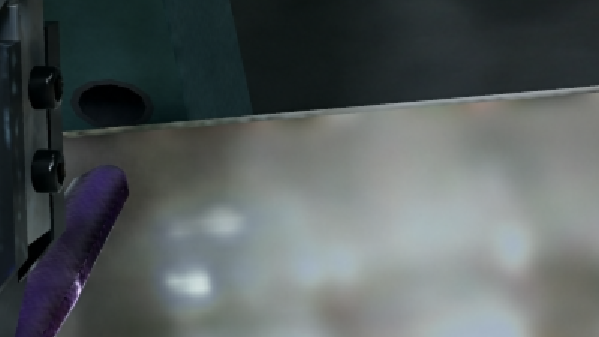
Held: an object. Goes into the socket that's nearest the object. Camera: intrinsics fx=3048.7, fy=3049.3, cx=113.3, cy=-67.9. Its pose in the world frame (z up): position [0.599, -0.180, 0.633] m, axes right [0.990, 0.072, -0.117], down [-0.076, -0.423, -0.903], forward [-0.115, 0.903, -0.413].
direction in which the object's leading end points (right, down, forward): [0.27, -0.40, 0.87]
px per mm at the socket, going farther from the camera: 5.7
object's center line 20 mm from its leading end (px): [72, 238]

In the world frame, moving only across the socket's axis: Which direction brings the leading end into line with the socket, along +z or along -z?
+z
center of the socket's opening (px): [112, 105]

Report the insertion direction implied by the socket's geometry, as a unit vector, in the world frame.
[0.11, 0.99, 0.00]
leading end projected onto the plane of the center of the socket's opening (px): [134, 108]
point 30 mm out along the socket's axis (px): [73, 206]
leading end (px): [111, 171]

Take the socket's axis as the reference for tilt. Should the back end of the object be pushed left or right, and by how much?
Right, 5°

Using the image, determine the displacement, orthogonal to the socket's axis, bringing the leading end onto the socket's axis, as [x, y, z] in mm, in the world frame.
[-3.4, 0.4, 0.7]
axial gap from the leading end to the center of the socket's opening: 18.9 mm

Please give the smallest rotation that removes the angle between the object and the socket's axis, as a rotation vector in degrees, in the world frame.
[2, 0, 5]
